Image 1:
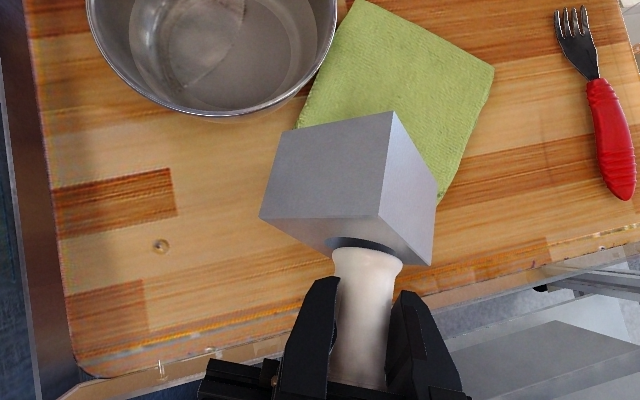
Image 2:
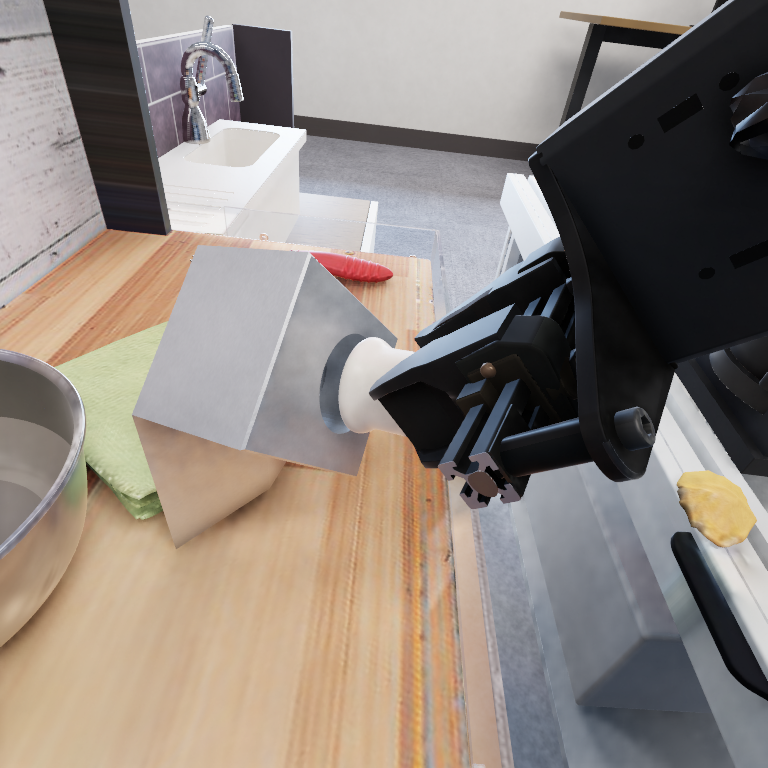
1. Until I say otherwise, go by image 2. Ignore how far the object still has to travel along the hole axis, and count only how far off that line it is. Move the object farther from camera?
No
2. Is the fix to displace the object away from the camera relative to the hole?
No
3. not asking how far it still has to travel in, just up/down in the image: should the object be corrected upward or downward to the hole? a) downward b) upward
a
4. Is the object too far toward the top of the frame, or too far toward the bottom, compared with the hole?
Too far toward the top
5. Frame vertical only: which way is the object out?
Toward the top
